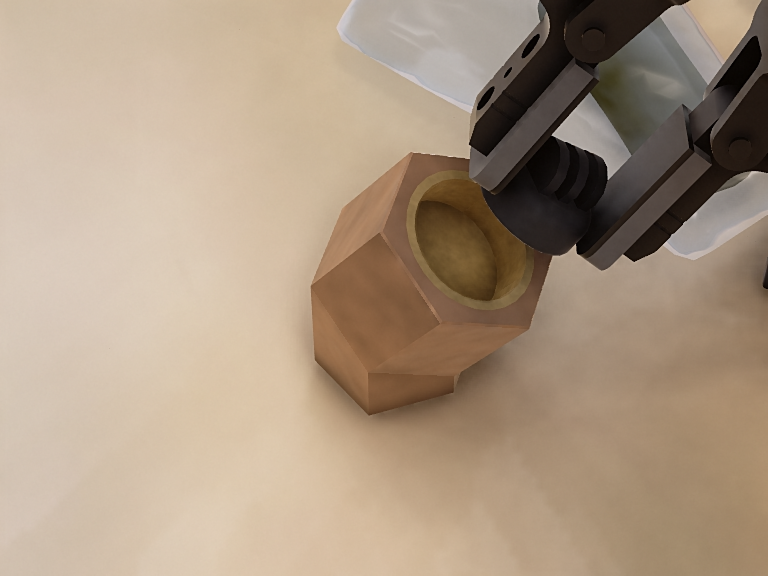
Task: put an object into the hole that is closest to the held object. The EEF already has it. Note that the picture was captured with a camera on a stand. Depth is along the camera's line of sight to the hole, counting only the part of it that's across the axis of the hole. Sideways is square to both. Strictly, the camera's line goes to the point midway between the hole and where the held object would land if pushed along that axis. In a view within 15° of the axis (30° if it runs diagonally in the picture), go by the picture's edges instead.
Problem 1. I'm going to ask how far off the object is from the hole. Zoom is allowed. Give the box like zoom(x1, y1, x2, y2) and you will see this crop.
zoom(370, 130, 710, 470)
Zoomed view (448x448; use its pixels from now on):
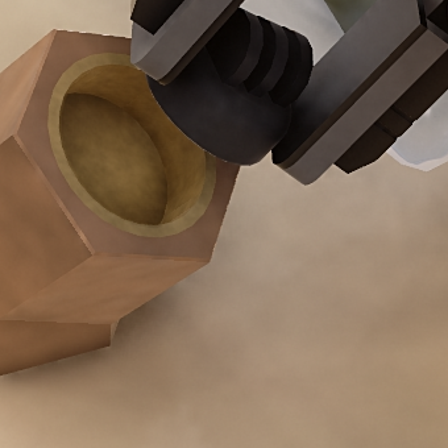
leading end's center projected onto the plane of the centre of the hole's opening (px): [174, 130]
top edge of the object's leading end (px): [149, 56]
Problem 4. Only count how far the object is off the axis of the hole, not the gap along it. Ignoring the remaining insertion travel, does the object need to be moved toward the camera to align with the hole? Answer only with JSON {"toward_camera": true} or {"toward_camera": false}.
{"toward_camera": true}
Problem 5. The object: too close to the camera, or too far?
Too far
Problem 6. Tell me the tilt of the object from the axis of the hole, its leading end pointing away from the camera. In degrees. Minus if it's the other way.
-22
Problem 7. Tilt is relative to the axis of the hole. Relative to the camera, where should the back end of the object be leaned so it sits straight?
Toward the camera
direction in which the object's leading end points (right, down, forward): [-0.59, 0.65, 0.48]
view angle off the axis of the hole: 42 degrees
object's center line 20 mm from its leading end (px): [276, 33]
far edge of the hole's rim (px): [185, 106]
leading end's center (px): [203, 110]
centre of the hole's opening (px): [133, 143]
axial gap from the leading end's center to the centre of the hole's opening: 9.0 mm
